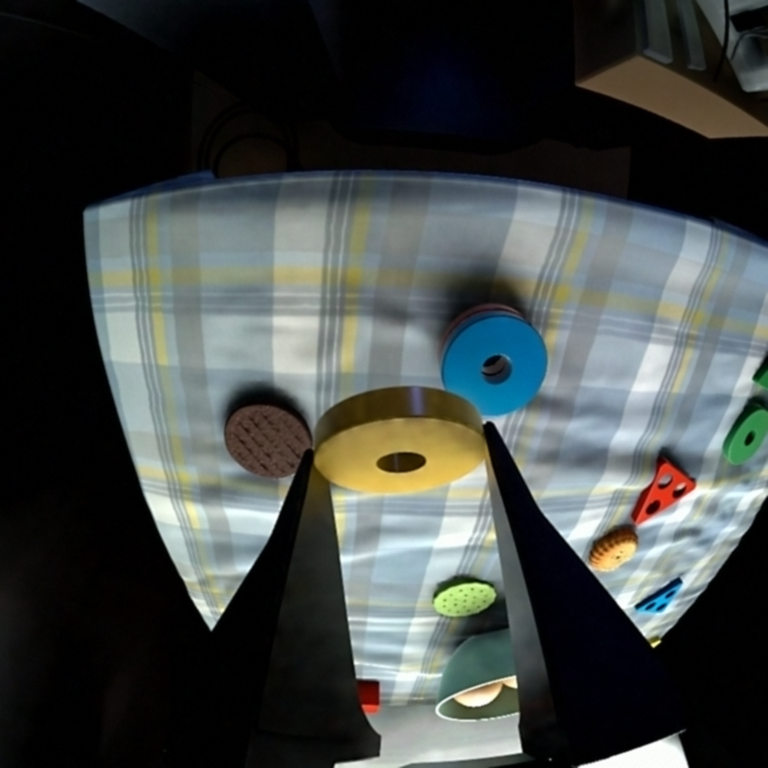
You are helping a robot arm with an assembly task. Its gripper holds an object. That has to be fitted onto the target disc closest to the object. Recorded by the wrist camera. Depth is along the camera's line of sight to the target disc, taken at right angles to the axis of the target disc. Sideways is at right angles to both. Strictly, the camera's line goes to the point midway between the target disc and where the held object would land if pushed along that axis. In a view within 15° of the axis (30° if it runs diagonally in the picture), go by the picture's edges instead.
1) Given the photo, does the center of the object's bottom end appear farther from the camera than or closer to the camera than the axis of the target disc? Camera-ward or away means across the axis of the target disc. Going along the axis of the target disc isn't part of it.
Closer
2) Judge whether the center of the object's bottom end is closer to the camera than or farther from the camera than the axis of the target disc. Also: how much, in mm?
Closer, 20.4 mm
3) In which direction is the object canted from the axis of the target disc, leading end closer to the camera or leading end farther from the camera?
Closer
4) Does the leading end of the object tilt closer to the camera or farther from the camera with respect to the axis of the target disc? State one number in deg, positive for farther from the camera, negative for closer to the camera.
-27
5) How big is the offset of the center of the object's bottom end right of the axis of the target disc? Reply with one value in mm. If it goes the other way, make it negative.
-36.9
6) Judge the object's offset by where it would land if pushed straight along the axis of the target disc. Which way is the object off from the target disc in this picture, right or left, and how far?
Left, 36.9 mm
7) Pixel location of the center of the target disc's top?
(496, 369)
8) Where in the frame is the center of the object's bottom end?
(399, 434)
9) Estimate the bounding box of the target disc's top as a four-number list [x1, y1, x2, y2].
[442, 315, 548, 418]
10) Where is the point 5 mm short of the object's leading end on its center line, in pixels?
(400, 451)
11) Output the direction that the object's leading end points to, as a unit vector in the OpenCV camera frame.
[-0.05, -0.80, 0.59]
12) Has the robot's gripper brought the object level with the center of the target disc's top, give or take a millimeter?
No
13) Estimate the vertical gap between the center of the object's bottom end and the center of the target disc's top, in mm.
52.0 mm
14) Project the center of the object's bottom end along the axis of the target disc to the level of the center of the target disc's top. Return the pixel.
(392, 360)
